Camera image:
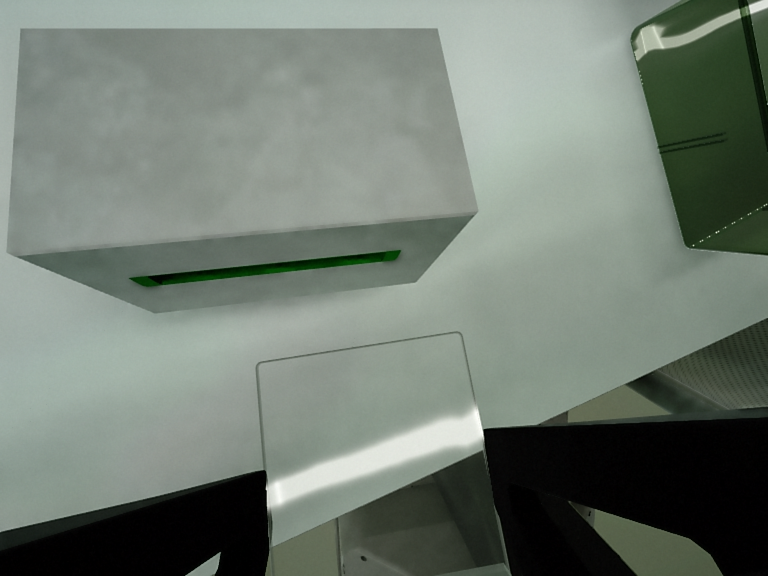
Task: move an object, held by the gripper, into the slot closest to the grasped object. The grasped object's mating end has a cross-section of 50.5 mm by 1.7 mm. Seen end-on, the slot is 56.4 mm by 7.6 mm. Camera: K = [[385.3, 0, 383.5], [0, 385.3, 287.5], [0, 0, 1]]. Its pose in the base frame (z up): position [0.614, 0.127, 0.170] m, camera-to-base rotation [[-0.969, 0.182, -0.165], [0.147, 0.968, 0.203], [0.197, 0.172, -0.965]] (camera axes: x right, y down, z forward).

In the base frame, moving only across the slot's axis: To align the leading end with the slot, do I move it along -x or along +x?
+x

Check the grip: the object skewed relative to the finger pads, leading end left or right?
left

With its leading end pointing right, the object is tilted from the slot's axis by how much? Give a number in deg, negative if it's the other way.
0

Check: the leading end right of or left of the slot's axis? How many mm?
18 mm right

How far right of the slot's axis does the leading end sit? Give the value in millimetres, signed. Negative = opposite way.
18

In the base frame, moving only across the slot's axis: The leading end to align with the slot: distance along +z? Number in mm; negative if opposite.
-2

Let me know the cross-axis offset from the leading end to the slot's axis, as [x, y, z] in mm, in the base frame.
[18.3, -0.5, -1.7]

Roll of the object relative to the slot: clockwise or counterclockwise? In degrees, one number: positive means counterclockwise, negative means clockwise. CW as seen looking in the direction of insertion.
7

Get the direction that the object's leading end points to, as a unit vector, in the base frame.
[-0.06, -0.91, -0.41]

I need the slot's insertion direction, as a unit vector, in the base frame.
[-0.06, -0.91, -0.41]
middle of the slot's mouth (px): x=275, y=268
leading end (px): x=359, y=346
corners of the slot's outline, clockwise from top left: x=146, y=276, x=386, y=252, x=382, y=261, x=160, y=284
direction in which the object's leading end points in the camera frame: [-0.15, -0.96, 0.22]
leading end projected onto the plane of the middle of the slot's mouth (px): x=347, y=258
